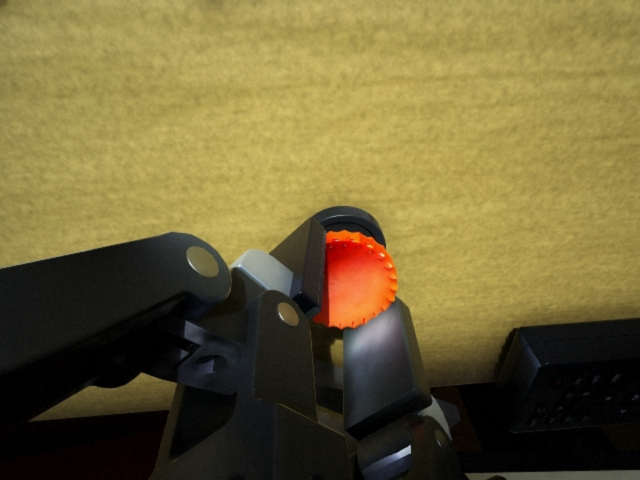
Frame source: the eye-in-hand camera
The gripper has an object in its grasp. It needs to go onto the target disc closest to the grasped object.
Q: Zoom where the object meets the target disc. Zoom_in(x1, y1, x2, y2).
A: zoom_in(230, 150, 430, 350)
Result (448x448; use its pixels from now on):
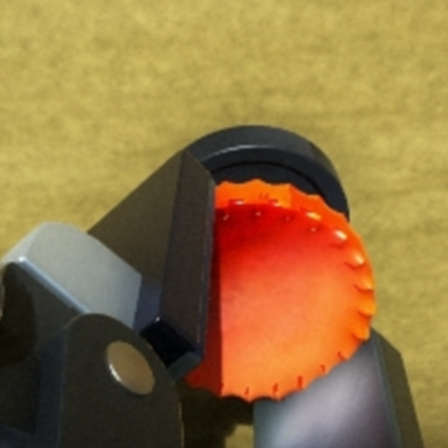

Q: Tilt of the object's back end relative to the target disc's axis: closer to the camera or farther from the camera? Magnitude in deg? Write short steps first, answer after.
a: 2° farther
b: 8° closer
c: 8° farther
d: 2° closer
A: If it were straight, the object would be seen about 41° from end-on
It's seen about 33° from end-on
Its back end leans 41 - 33 = 8° closer to the camera, so its leading end points farther from the camera
Answer: b

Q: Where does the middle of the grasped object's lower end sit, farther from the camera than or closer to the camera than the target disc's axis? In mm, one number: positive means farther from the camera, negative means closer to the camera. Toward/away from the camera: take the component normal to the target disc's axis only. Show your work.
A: Leading end at (253, 281), target disc at (251, 231)
Gap along the axis ≈ 19.8 mm
Pushed straight on, it lands at (239, 199)
Its miss has a component of 33.1 px closer to the camera
Scale that way ≈ 5.09 px/mm
Offset = 33.1 / 5.09 = 6.5 mm
Answer: -6.5

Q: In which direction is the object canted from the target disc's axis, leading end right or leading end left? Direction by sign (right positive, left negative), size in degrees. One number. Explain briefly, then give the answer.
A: Leading end at (253, 281)
10 mm back along its center line: (252, 325)
If it were straight, that would be at (261, 332)
The difference has a component of 7.9 px left
At about 7.89 px/mm, that's 7.9 / 7.89 = 1.0 mm
Its back end leans asin(1.0 / 10) = 6° that way, so its leading end points right
Answer: +6

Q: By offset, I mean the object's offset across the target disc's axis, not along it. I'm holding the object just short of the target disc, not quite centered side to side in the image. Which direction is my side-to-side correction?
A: Rightward.

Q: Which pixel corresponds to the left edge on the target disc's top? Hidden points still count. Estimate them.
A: (152, 248)

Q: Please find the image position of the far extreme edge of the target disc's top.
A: (263, 304)

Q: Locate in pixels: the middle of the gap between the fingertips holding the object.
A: (237, 297)

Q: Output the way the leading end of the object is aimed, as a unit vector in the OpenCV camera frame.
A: [0.06, -0.47, 0.88]

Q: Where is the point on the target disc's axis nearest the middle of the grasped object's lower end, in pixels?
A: (266, 315)
